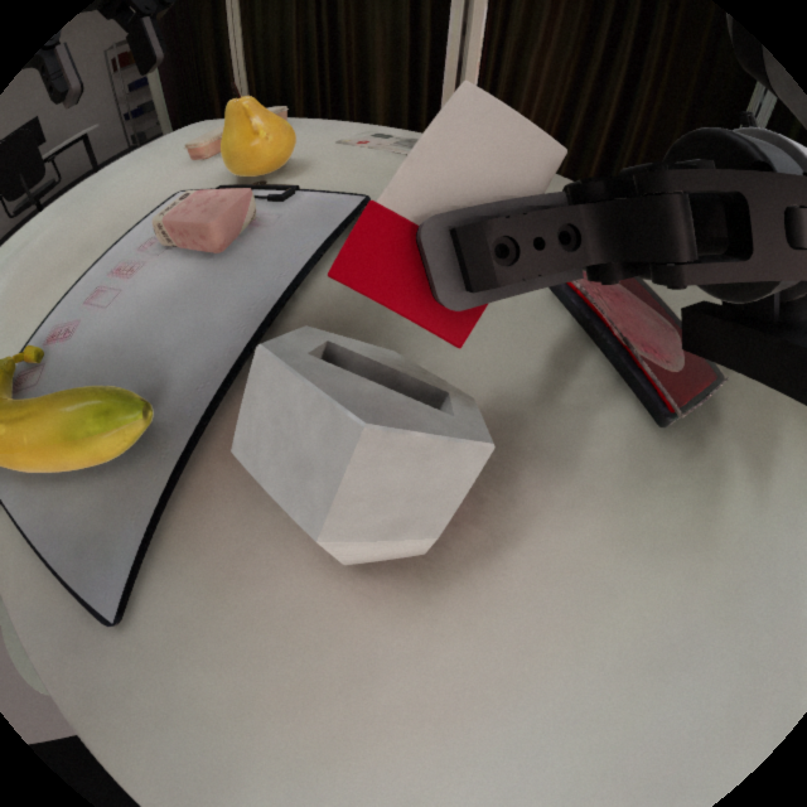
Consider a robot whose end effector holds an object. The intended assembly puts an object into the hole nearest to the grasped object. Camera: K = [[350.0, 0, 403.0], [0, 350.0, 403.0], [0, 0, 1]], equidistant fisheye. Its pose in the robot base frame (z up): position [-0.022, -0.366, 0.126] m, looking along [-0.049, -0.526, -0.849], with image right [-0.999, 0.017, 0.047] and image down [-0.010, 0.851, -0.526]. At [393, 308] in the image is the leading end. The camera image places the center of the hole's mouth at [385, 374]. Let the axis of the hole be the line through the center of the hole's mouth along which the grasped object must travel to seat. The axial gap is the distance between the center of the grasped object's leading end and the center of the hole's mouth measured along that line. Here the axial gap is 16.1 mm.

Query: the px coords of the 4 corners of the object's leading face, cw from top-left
[325, 275], [334, 274], [446, 336], [460, 350]
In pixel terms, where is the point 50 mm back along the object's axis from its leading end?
[488, 154]
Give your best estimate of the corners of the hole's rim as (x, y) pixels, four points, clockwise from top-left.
[307, 353], [327, 340], [448, 392], [454, 416]
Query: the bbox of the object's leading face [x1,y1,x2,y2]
[325, 274, 460, 350]
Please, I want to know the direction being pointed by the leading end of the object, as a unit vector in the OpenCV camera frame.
[-0.50, 0.82, 0.28]
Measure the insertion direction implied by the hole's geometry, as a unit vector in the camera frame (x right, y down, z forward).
[-0.40, 0.86, 0.32]
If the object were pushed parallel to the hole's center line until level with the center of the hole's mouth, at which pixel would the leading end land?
[369, 364]
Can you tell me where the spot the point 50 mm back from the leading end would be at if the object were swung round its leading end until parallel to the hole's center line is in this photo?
[470, 143]
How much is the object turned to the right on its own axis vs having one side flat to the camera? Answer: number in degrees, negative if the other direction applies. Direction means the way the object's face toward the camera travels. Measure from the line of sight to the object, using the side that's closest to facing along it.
6.0
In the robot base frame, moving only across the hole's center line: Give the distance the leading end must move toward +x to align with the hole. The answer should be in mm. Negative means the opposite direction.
-4.2
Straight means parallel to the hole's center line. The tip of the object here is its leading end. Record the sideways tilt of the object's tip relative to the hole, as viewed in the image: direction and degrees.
Left, 6.4°
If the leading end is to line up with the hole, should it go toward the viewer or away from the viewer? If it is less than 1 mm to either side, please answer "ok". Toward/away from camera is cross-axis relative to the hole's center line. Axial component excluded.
Toward
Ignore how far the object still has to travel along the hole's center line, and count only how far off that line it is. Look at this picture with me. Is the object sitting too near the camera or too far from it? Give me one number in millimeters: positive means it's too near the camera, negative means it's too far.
-4.0 mm
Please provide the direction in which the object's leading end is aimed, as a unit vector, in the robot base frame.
[0.48, 0.54, -0.69]
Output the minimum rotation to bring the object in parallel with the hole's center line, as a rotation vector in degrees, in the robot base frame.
[-1, 5, 4]
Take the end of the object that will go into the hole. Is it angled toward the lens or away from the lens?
Toward the lens
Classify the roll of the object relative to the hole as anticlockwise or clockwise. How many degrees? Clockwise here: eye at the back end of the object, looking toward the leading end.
Anticlockwise, 8.1 degrees
